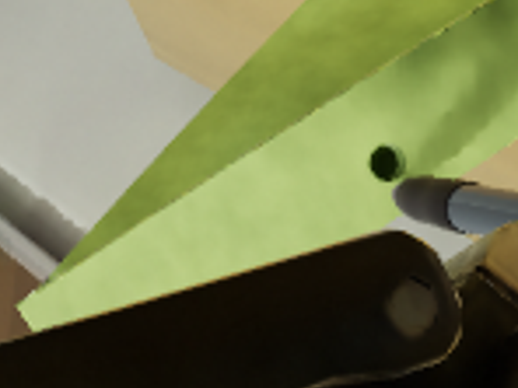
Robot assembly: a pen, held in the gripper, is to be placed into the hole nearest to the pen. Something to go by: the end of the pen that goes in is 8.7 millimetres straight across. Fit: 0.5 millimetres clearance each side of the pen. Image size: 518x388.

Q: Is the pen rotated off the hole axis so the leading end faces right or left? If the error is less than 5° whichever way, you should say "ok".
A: left
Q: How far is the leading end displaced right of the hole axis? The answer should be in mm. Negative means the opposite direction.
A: +2.2
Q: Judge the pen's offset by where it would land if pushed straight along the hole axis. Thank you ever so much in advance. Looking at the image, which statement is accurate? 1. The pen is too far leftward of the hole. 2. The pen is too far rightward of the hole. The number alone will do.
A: 2
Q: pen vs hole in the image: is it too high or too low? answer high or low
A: low
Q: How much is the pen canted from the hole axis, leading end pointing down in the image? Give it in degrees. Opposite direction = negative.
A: -1
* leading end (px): [398, 193]
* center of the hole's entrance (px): [387, 162]
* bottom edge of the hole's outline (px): [387, 181]
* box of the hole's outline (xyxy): [368, 143, 406, 181]
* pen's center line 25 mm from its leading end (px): [428, 200]
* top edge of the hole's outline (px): [387, 143]
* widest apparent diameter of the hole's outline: 38 px
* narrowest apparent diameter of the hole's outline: 37 px
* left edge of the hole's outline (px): [368, 162]
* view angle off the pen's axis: 16°
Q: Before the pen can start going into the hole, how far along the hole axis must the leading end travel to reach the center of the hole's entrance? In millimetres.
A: Can't tell exactly when looking along the axis: roughly 0 to 14 mm. A side view would settle it.
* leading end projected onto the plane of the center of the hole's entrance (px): [396, 193]
